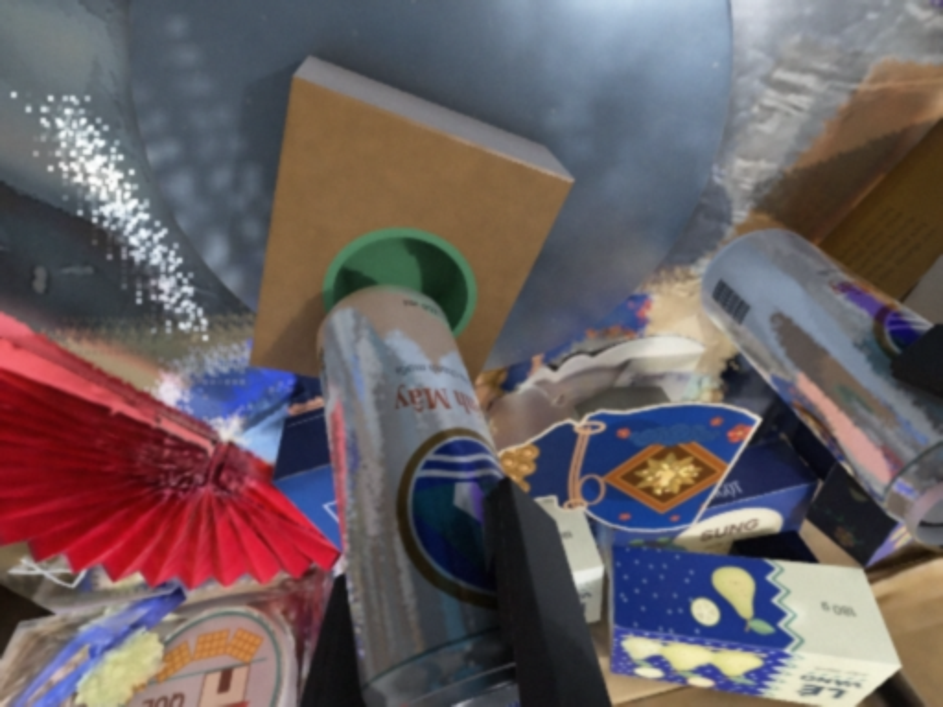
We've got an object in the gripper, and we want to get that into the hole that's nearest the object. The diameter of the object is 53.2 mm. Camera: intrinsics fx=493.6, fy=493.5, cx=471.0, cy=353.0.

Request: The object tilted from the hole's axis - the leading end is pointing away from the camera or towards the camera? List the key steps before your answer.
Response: If it were straight, the object would be seen about 35° from end-on
It's seen about 46° from end-on
Its back end leans 46 - 35 = 11° away from the camera, so its leading end points towards the camera
Final answer: Towards
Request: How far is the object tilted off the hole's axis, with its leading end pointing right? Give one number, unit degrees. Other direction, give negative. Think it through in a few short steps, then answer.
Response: Leading end at (381, 326)
50 mm back along its center line: (406, 425)
If it were straight, that would be at (380, 411)
The difference has a component of 24.9 px right
At about 2.94 px/mm, that's 24.9 / 2.94 = 8.5 mm
Its back end leans asin(8.5 / 50) = 10° that way, so its leading end points left
Final answer: -10
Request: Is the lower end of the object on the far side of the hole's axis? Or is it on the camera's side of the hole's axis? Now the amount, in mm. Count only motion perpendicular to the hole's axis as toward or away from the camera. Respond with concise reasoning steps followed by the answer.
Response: Leading end at (381, 326), hole at (401, 299)
Gap along the axis ≈ 5.7 mm
Pushed straight in, it lands at (381, 319)
Its miss has a component of 19.7 px away from the camera
Scale that way ≈ 2.01 px/mm
Offset = 19.7 / 2.01 = 9.8 mm
Final answer: Far side, 9.8 mm
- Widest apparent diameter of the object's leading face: 115 px
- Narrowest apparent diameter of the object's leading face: 80 px
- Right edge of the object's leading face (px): (436, 319)
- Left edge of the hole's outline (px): (332, 299)
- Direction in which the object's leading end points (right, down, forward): [-0.29, -0.73, 0.62]
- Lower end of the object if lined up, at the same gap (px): (402, 306)
